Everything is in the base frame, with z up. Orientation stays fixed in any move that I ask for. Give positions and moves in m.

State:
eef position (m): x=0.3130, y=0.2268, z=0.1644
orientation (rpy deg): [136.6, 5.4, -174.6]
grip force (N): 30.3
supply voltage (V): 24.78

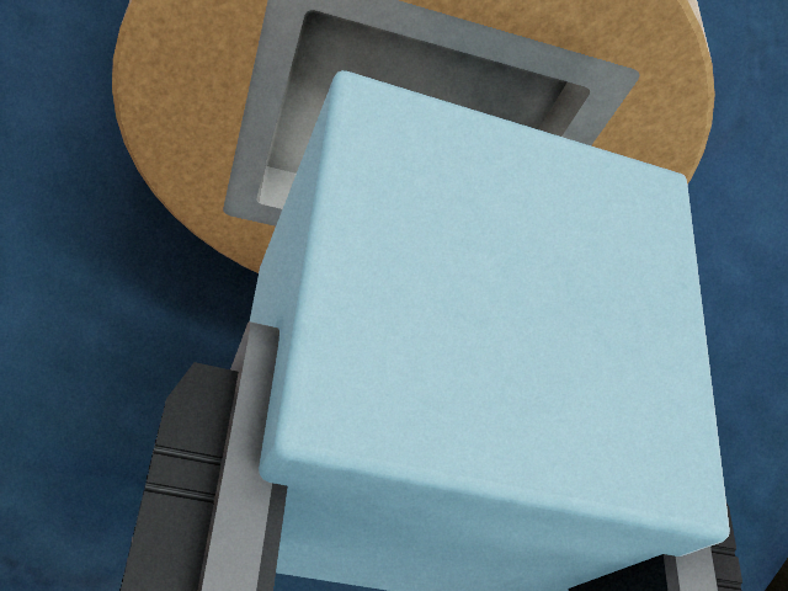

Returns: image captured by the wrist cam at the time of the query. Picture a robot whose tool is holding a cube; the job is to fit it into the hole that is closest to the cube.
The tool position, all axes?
x=0.3130, y=0.2268, z=0.1644
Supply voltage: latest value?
24.78 V
